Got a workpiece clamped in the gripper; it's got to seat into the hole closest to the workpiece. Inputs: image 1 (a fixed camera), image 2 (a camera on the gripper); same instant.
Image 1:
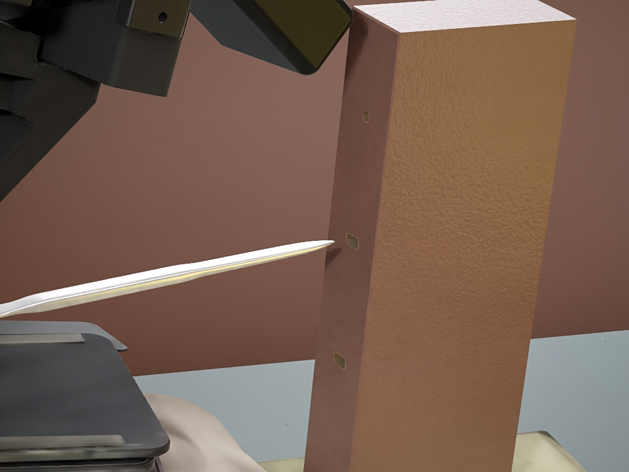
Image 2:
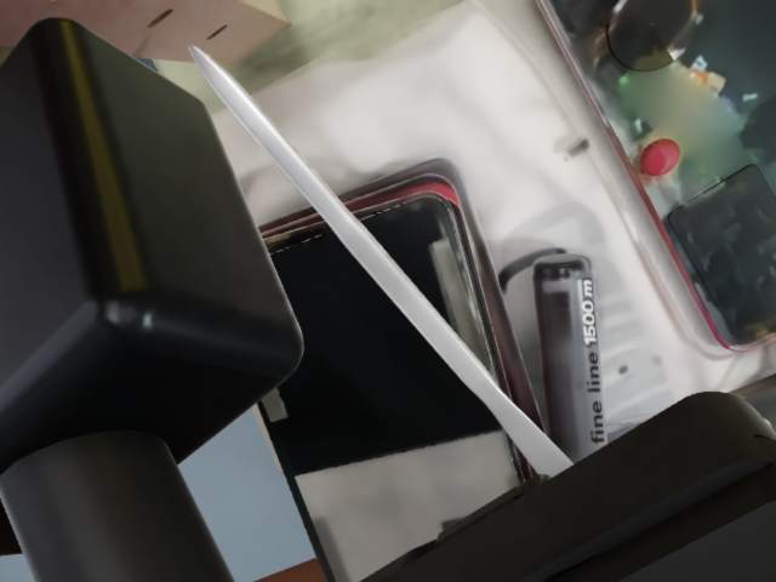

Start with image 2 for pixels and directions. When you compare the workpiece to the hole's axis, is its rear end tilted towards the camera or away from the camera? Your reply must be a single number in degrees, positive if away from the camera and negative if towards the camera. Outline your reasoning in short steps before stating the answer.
If it were straight, the workpiece would be seen about 77° from end-on
It's seen about 76° from end-on
Its rear end leans 77 - 76 = 1° towards the camera, so its leading end points away from the camera
Answer: -1
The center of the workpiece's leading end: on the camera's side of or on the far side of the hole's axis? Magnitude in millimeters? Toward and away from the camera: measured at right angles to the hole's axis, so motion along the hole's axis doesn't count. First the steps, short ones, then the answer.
Image 2: leading end at [189, 44], hole at [159, 18]
Image 1: leading end at [334, 241], hole at [352, 241]
Let g be the gap along the axis, d the offset away from image 2's camera, and s the offset to the right in image 2
s ≈ 2.1 mm
In image 2 it looks 6.9 mm out along the axis: 0.96 g + 0.27 d = 6.9
In image 1 it looks -0.6 mm across the axis (down is positive): 0.75 d + 0.66 s = -0.6
Solving: g = 7.9 mm, d = -2.6 mm
Answer: 2.6 mm to the camera's side
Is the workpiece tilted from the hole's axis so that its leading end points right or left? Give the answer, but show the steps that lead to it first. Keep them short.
Leading end at [189, 44]
50 mm back along its center line: [347, 227]
If it were straight, that would be at [323, 244]
The difference has a component of 28.7 px right
At about 4.43 px/mm, that's 28.7 / 4.43 = 6.5 mm
Its rear end leans asin(6.5 / 50) = 7° that way, so its leading end points left
Answer: Left
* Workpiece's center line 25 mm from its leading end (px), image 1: [263, 256]
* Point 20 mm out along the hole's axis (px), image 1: [291, 249]
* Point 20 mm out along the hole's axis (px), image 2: [217, 103]
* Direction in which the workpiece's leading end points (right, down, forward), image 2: [-0.64, -0.74, -0.21]
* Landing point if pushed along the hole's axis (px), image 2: [166, 9]
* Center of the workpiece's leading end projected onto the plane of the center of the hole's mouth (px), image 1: [357, 238]
